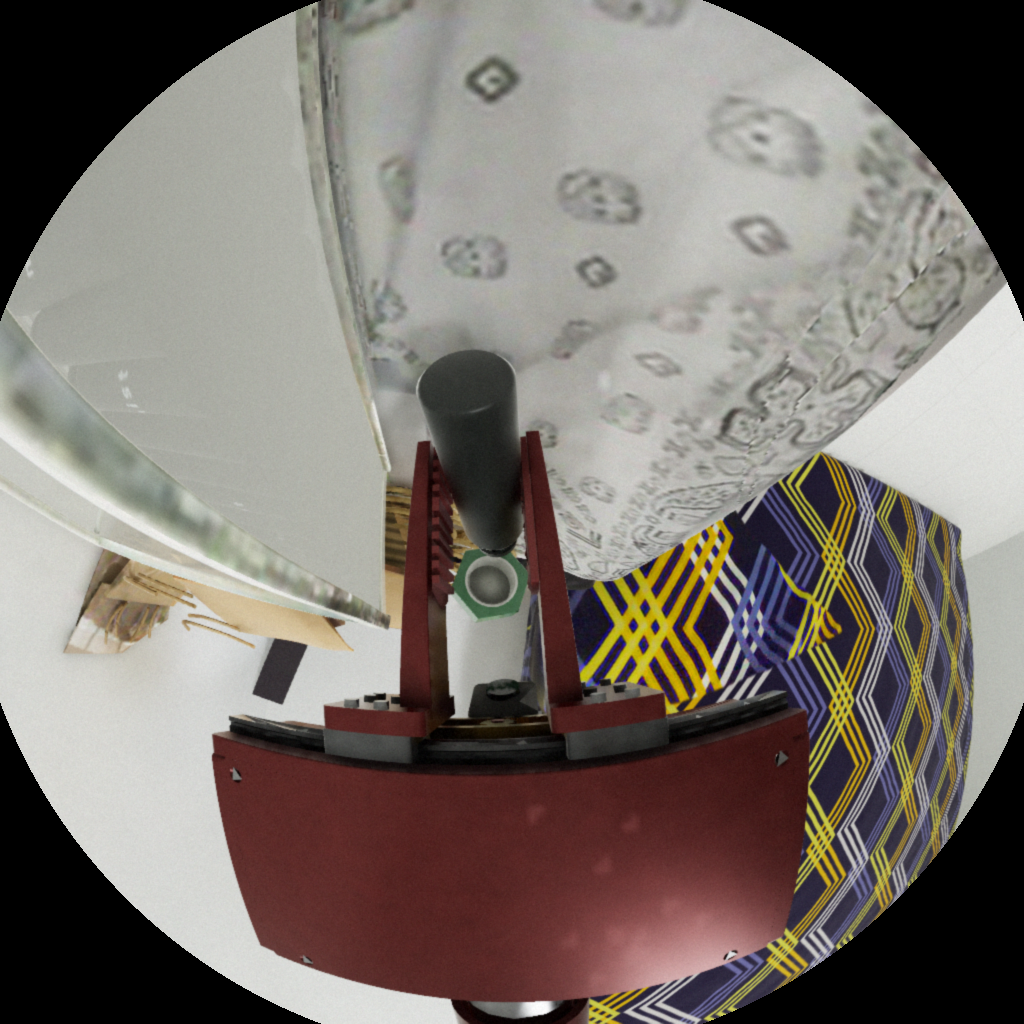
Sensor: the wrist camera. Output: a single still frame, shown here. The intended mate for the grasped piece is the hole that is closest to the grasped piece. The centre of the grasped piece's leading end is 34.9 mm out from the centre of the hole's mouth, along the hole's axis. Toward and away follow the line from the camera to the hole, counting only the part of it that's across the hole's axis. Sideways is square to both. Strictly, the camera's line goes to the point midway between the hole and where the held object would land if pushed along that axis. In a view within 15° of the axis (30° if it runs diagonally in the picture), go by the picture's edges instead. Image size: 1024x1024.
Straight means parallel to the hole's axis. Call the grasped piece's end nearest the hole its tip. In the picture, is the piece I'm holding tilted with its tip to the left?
No
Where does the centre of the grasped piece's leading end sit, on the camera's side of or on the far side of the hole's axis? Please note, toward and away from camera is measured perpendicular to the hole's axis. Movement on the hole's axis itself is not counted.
Far side
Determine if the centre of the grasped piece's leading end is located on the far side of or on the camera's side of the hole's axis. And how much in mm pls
Far side, 8.1 mm
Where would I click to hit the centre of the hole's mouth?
(491, 580)
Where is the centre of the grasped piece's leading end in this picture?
(497, 539)
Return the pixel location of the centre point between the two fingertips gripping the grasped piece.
(481, 456)
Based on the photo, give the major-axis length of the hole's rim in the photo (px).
48 px
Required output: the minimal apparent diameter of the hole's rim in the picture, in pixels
46 px
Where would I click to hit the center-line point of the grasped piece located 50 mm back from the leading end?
(482, 469)
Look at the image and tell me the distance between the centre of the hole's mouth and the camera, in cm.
18.8 cm
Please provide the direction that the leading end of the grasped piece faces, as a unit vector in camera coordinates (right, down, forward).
[0.06, 0.49, 0.87]
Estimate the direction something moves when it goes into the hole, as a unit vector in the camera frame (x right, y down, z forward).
[-0.17, 0.38, 0.91]
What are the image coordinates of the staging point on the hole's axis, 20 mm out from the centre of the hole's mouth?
(497, 571)
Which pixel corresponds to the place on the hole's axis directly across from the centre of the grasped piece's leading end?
(502, 563)
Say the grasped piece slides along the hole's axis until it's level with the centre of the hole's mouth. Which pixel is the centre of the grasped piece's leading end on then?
(487, 561)
